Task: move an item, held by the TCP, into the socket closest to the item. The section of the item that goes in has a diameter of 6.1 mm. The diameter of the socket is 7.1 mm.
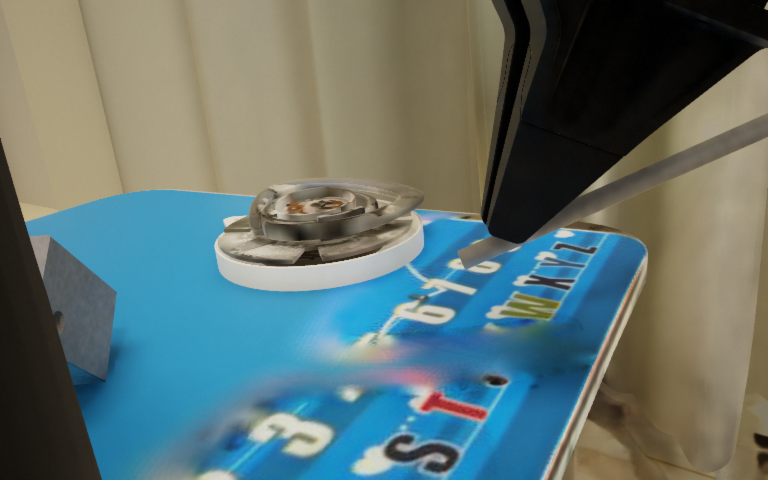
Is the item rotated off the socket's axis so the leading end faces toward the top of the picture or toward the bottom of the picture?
Down
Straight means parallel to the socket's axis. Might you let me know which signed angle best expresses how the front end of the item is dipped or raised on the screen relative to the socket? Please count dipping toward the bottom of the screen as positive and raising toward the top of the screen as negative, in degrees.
+18.7°
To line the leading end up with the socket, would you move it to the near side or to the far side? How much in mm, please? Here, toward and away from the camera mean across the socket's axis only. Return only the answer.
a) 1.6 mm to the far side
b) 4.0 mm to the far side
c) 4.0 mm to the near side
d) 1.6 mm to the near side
b
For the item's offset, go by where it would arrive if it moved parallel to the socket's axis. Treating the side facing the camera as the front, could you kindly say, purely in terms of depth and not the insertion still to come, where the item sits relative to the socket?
In front of it
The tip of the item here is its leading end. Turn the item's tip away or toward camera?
toward
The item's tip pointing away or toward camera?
away
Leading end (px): (461, 260)
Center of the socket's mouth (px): (58, 322)
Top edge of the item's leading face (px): (456, 251)
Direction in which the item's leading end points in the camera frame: [-0.90, 0.42, 0.13]
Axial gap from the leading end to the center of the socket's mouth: 121.3 mm
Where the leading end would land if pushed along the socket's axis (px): (49, 298)
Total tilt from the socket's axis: 21.0 degrees
